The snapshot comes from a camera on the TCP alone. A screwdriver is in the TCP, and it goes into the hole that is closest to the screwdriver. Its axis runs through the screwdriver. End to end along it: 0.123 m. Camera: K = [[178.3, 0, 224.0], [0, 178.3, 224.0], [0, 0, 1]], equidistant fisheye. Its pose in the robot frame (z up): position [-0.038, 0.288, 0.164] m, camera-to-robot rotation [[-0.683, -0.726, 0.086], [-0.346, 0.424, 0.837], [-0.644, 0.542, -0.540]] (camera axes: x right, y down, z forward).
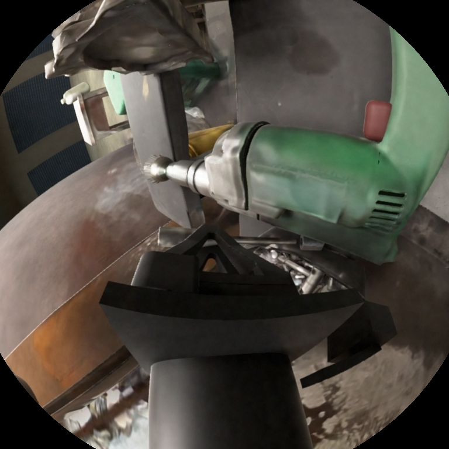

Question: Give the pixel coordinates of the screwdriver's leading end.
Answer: (297, 241)
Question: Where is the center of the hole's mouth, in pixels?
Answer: (301, 241)
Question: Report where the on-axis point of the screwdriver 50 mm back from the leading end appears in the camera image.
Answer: (250, 240)
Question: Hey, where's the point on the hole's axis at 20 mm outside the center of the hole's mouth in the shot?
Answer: (281, 241)
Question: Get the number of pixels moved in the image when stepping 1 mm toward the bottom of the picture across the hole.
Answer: 1.0
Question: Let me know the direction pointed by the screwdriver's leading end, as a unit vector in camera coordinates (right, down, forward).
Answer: [0.96, 0.06, 0.26]
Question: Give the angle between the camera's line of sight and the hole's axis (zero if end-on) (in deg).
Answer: 76°
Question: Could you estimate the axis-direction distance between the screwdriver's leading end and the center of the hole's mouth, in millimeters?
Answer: 4.0 mm
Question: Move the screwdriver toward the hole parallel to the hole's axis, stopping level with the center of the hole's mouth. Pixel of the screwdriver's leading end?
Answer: (301, 241)
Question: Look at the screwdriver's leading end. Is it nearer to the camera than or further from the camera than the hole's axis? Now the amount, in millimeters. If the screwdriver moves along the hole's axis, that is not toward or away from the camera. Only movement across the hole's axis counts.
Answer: Can't tell exactly from this view: somewhere between 13.0 mm nearer and 4.0 mm further. A closer look or another angle would help.
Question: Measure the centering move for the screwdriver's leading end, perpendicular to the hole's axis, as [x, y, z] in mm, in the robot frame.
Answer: [-0.3, -0.2, 0.5]
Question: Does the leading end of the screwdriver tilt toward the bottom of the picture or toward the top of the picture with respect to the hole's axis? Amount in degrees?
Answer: Up, 1°
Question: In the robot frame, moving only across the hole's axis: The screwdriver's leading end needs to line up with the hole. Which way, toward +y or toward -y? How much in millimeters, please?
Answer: Unclear from this view: probably between 2.0 mm -y and 8.0 mm +y. A closer look or another angle would help.
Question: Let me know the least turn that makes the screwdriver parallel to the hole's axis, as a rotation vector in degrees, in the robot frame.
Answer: [-18, 11, 16]
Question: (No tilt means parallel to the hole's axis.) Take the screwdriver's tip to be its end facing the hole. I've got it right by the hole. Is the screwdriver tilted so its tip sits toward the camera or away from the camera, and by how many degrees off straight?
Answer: Tip away from the camera, 26°
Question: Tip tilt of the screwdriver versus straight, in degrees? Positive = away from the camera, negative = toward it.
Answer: +26°
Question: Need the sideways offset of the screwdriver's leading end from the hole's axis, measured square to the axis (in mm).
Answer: 0.6 mm
